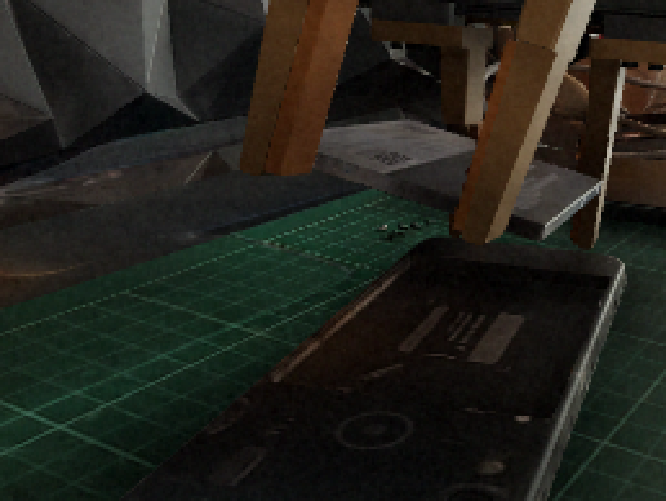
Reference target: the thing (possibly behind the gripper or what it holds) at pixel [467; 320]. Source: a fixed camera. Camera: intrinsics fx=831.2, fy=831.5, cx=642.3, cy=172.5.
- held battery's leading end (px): [460, 176]
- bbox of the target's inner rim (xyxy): [264, 253, 611, 419]
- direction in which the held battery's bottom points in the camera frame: [-0.29, 0.95, 0.13]
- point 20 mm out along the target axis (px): [469, 246]
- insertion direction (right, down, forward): [-0.08, 0.96, 0.25]
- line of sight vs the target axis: 65 degrees
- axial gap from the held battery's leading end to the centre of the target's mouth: 38.5 mm
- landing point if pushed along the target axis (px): [456, 322]
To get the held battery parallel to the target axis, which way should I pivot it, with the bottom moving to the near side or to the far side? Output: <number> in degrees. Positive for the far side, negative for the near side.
4
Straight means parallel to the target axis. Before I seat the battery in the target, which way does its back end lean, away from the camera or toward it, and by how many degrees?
Away from the camera, by 4 degrees.
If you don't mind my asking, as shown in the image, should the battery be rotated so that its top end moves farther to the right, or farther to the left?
Its top end should move 14° farther to the left.
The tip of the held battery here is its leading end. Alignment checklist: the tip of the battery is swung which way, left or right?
left
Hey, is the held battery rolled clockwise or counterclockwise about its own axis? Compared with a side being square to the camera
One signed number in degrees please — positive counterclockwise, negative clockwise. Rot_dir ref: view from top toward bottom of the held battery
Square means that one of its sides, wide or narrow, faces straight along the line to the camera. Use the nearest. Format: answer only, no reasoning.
-16
